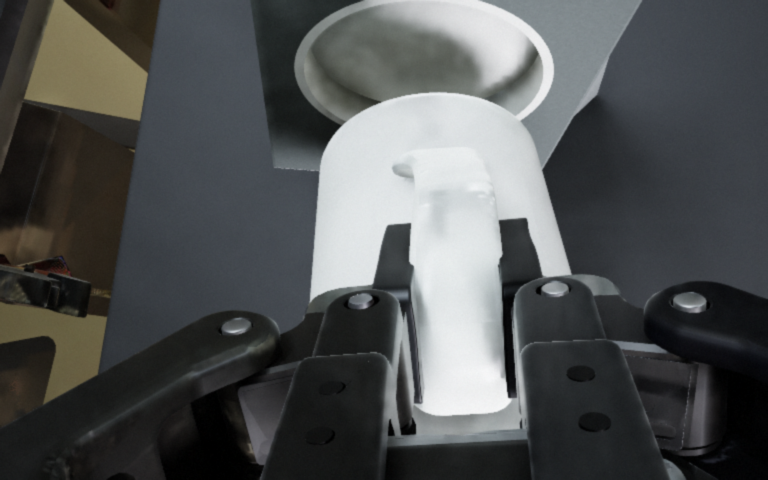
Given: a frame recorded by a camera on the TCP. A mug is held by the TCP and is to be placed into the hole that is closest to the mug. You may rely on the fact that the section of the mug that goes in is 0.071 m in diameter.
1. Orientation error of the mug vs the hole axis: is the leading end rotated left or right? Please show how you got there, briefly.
Leading end at (427, 163)
50 mm back along its center line: (440, 299)
If it were straight, that would be at (422, 311)
The difference has a component of 16.5 px right
At about 3.39 px/mm, that's 16.5 / 3.39 = 4.9 mm
Its tail end leans asin(4.9 / 50) = 6° that way, so its leading end points left
=> left
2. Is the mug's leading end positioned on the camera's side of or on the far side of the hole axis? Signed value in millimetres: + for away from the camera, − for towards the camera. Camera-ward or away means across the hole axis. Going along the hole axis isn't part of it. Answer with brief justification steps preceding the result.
Leading end at (427, 163), hole at (422, 80)
Gap along the axis ≈ 17.7 mm
Pushed straight in, it lands at (428, 117)
Its miss has a component of 36.6 px away from the camera
Scale that way ≈ 1.71 px/mm
Offset = 36.6 / 1.71 = 21.4 mm
=> 21.4
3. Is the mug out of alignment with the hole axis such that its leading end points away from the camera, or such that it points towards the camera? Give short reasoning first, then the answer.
If it were straight, the mug would be seen about 62° from end-on
It's seen about 52° from end-on
Its tail end leans 62 - 52 = 10° towards the camera, so its leading end points away from the camera
=> away
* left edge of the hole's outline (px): (305, 77)
